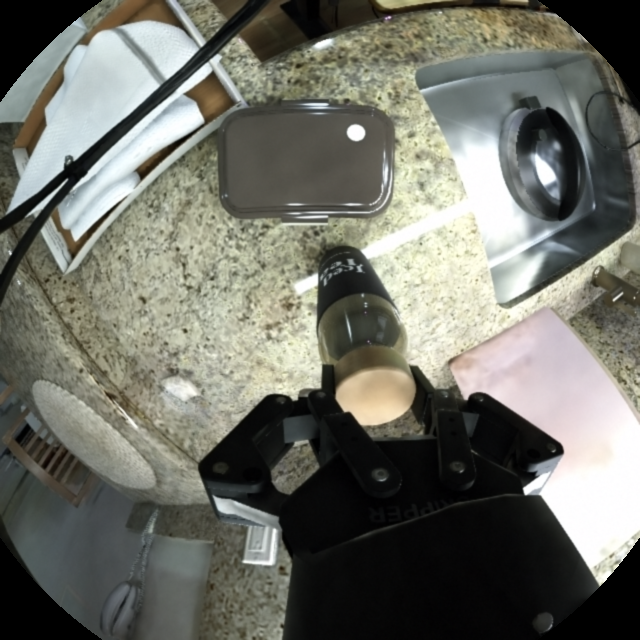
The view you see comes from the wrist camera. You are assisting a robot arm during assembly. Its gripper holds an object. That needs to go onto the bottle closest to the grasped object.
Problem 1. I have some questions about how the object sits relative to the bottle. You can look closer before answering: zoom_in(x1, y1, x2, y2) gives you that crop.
zoom_in(330, 340, 450, 460)
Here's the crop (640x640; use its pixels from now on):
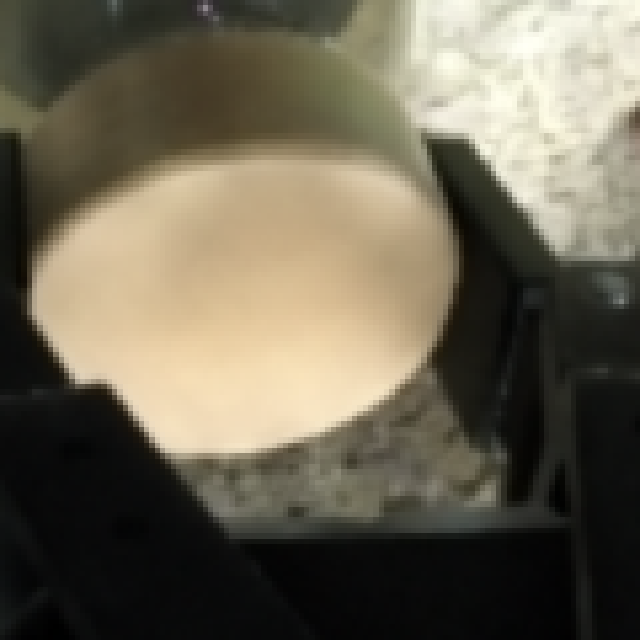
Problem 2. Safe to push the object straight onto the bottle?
Yes. It's lined up and straight, so slide it straight on.
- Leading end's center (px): [216, 194]
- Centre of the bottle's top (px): [210, 164]
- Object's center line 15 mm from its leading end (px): [232, 282]
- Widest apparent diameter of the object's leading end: 417 px
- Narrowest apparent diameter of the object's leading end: 306 px
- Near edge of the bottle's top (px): [178, 28]
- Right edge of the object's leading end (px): [420, 146]
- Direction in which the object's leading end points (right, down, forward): [0.03, -0.49, 0.87]
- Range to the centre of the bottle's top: 17.4 cm
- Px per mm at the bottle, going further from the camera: 6.2
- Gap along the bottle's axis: 4.9 mm
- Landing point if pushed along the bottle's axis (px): [210, 167]
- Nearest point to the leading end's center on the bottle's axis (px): [216, 190]
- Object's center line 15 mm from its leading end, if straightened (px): [235, 280]
